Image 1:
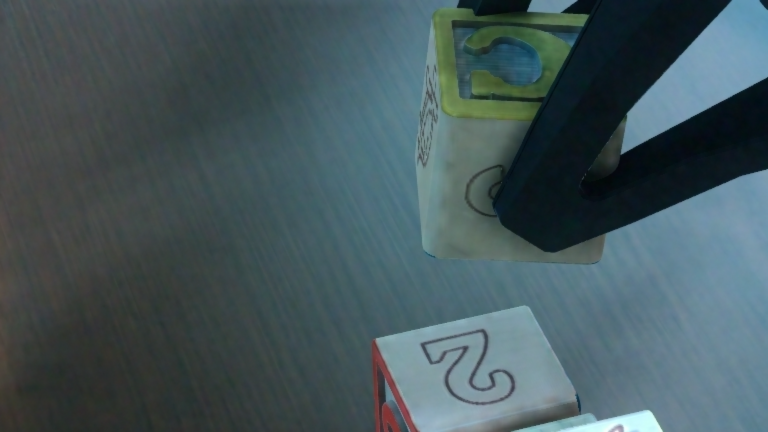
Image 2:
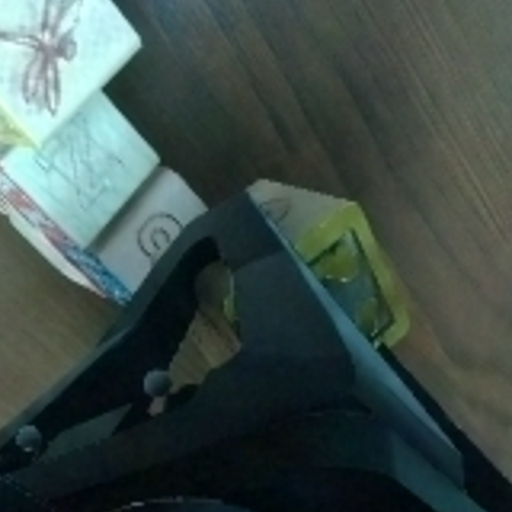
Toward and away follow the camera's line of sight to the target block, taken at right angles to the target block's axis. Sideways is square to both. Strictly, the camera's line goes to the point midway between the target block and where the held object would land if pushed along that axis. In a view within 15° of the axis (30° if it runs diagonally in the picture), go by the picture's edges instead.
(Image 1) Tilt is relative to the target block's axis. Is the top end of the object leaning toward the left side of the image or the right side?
Right side

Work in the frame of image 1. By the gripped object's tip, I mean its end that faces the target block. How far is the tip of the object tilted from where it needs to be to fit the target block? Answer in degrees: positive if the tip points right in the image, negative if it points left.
-7.4°

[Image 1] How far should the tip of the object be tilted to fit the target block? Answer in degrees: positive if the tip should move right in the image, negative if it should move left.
+7.4°

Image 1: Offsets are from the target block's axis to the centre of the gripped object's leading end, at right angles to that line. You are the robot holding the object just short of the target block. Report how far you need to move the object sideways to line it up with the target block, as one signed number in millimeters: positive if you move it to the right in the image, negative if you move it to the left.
-6 mm

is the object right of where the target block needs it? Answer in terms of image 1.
yes

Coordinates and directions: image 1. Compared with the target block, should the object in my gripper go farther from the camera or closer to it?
It should go farther from the camera.

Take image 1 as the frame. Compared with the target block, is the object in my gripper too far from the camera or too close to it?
It's too close to the camera.

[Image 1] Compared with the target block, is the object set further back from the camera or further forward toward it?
Further forward

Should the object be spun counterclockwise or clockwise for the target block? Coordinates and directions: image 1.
Counterclockwise

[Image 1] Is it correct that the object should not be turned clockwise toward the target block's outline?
Yes
